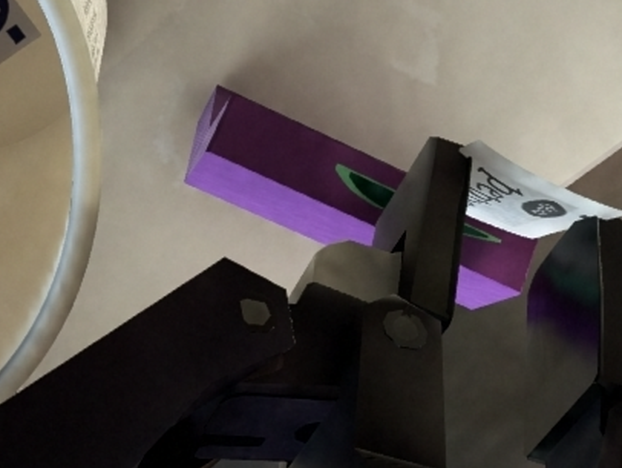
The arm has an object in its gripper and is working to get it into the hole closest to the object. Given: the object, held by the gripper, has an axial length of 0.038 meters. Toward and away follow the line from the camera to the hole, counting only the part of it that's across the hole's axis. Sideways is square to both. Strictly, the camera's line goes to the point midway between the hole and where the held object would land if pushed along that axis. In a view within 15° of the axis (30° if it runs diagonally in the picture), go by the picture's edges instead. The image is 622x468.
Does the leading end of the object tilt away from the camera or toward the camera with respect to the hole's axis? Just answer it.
away

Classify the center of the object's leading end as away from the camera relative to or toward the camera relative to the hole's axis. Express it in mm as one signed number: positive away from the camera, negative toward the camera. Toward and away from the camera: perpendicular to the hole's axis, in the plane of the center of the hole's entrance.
7.5

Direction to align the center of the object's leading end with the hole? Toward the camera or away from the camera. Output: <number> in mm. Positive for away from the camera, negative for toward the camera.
-7.5

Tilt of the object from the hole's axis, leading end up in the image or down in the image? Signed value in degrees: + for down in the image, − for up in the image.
-3

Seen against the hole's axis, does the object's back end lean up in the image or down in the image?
down

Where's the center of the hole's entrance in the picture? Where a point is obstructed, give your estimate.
(417, 213)

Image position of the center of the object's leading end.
(467, 212)

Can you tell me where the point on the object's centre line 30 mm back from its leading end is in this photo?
(534, 188)

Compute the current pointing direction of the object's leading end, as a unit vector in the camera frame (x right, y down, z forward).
[-0.38, 0.16, 0.91]

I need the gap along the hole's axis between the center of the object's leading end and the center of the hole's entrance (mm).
2.6 mm

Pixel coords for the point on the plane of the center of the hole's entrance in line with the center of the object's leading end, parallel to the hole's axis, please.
(461, 214)

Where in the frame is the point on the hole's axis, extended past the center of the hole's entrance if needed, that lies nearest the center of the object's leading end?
(422, 210)

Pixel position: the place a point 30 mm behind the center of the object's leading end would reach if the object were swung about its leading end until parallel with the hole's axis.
(539, 174)
